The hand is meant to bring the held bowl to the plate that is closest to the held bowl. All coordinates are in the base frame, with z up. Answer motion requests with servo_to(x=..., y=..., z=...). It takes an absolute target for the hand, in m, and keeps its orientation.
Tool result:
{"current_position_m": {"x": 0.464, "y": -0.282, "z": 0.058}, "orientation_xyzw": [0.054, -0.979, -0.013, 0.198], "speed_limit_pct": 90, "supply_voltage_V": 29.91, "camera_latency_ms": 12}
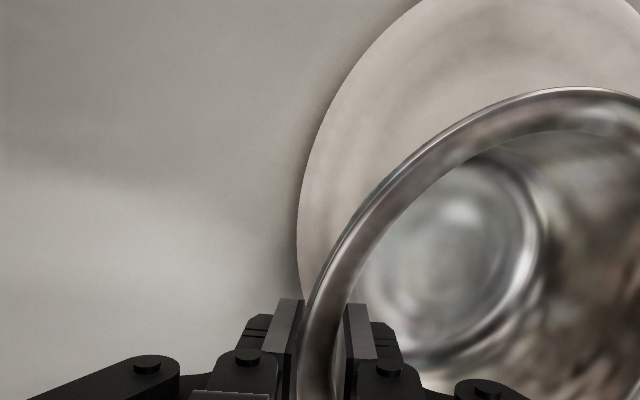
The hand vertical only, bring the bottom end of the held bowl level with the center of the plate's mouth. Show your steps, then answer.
Now at {"x": 0.464, "y": -0.282, "z": 0.058}
Move by {"x": 0.000, "y": 0.000, "z": -0.011}
x: 0.464 + 0.000 = 0.464
y: -0.282 + 0.000 = -0.282
z: 0.058 - 0.011 = 0.047
Answer: servo_to(x=0.464, y=-0.282, z=0.047)
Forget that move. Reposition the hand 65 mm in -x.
servo_to(x=0.399, y=-0.282, z=0.058)
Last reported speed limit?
90%
